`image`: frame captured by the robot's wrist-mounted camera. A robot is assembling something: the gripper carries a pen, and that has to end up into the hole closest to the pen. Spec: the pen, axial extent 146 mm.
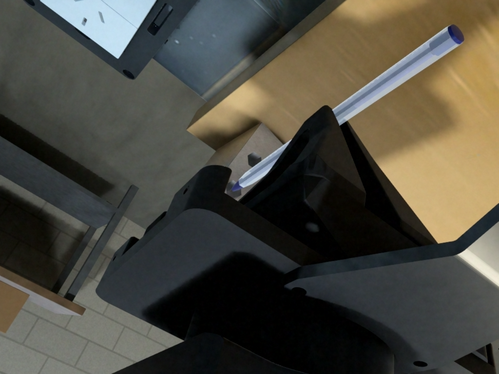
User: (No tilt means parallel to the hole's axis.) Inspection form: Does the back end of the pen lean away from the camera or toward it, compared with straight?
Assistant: The back end leans 3.3° away from the camera.
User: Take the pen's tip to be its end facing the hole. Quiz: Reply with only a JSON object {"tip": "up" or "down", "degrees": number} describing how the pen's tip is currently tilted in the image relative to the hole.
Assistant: {"tip": "down", "degrees": 7.0}
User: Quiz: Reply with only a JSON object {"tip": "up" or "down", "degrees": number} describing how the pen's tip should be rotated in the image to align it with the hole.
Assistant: {"tip": "up", "degrees": 7.0}
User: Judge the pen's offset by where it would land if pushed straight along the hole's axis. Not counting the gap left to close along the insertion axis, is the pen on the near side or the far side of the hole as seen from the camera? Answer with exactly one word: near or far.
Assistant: near
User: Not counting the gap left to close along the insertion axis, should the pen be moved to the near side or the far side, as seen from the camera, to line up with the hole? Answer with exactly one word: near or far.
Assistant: far
